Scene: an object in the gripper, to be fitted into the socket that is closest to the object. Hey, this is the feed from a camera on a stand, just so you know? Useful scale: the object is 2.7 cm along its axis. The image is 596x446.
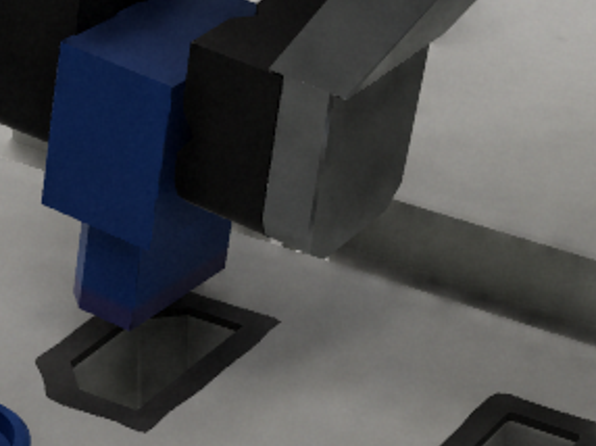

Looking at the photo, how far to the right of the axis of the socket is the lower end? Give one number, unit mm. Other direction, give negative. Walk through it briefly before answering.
Lower end at [144, 283], socket at [147, 351]
Gap along the axis ≈ 3.8 mm
Pushed straight in, it lands at [144, 318]
Its miss has a component of 3.6 px to the left
Scale that way ≈ 10.44 px/mm
Offset = 3.6 / 10.44 = 0.3 mm
Answer: -0.3

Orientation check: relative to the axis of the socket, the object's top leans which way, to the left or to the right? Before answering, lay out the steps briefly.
Lower end at [144, 283]
20 mm back along its center line: [171, 96]
If it were straight, that would be at [146, 94]
The difference has a component of 24.8 px to the right
At about 10.88 px/mm, that's 24.8 / 10.88 = 2.3 mm
Its top leans asin(2.3 / 20) = 7° that way, so its lower end points to the left
Answer: right

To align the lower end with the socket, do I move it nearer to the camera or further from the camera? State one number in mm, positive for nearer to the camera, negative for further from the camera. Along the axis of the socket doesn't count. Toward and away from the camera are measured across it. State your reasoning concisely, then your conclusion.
Lower end at [144, 283], socket at [147, 351]
Gap along the axis ≈ 3.8 mm
Pushed straight in, it lands at [144, 318]
Its miss has a component of 33.3 px further from the camera
Scale that way ≈ 5.37 px/mm
Offset = 33.3 / 5.37 = 6.2 mm
Answer: 6.2
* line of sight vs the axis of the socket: 59°
